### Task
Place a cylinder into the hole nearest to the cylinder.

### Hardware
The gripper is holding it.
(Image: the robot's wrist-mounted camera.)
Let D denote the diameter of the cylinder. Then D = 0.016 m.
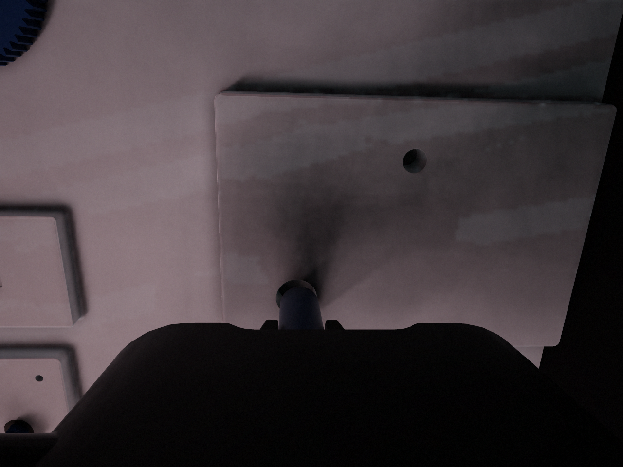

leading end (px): (299, 304)
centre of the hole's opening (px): (296, 298)
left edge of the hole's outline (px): (276, 299)
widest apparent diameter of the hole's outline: 40 px
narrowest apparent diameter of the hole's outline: 36 px
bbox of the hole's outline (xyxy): [276, 279, 316, 315]
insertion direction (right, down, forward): [-0.05, -0.34, 0.94]
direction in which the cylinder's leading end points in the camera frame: [-0.05, -0.18, 0.98]
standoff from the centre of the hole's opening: 3.0 mm
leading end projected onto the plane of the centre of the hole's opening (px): (299, 301)
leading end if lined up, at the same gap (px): (296, 301)
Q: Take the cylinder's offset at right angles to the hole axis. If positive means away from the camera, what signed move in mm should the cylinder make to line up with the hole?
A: -1.6 mm
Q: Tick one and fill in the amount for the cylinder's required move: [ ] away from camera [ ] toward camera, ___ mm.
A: Toward camera, 1.6 mm
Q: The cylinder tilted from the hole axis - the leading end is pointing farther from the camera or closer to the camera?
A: farther
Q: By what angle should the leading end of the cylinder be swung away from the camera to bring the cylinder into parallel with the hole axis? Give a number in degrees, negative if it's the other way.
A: -9.7
